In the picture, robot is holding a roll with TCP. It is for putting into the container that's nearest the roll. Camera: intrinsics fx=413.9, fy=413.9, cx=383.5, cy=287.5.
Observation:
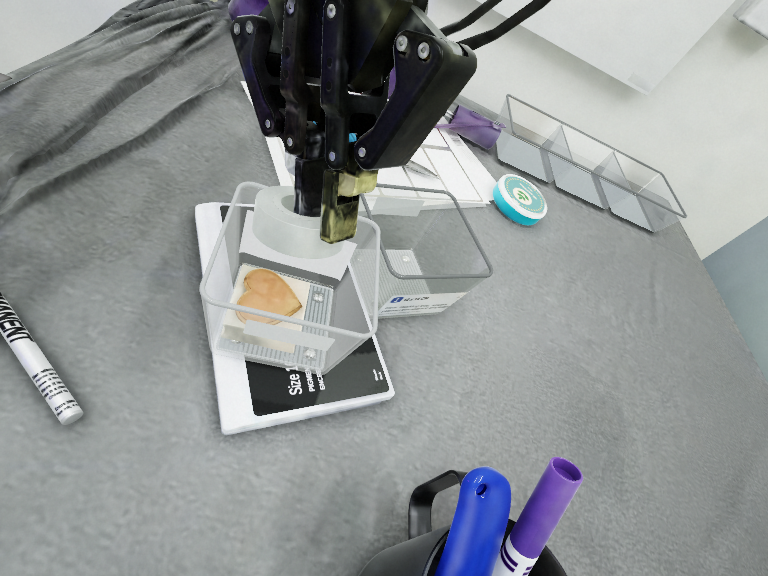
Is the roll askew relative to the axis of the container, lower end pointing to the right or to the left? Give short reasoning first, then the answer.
Lower end at x=299, y=234
10 mm back along its center line: x=302, y=219
If it were straight, that would be at x=303, y=223
The difference has a component of 2.2 px to the left
At about 1.78 px/mm, that's 2.2 / 1.78 = 1.2 mm
Its upper end leans asin(1.2 / 10) = 7° that way, so its lower end points to the right
Answer: Right

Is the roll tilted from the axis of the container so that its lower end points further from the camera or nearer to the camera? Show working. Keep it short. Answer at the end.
If it were straight, the roll would be seen about 45° from end-on
It's seen about 62° from end-on
Its upper end leans 62 - 45 = 17° further from the camera, so its lower end points nearer to the camera
Answer: Nearer

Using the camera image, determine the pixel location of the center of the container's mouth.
x=304, y=253

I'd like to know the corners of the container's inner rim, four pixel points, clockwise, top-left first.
x=243, y=180, x=378, y=223, x=374, y=336, x=200, y=295

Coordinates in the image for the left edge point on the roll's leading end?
x=253, y=222

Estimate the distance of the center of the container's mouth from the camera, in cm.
26.0 cm

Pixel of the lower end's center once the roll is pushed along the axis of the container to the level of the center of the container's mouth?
x=294, y=247
